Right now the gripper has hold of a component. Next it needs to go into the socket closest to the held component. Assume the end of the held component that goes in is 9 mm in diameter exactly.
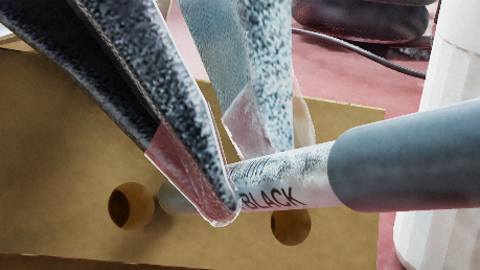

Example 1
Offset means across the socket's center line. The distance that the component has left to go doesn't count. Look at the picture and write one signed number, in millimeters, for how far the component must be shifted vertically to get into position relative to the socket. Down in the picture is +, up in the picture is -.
+0.8 mm
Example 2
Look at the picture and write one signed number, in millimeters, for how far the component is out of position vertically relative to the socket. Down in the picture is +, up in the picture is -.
-0.8 mm
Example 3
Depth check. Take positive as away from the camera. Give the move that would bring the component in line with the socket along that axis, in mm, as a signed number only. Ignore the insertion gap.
-10.0
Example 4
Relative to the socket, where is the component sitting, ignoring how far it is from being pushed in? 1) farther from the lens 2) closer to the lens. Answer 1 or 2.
1
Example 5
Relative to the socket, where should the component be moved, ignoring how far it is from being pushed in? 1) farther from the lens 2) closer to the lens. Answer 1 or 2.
2
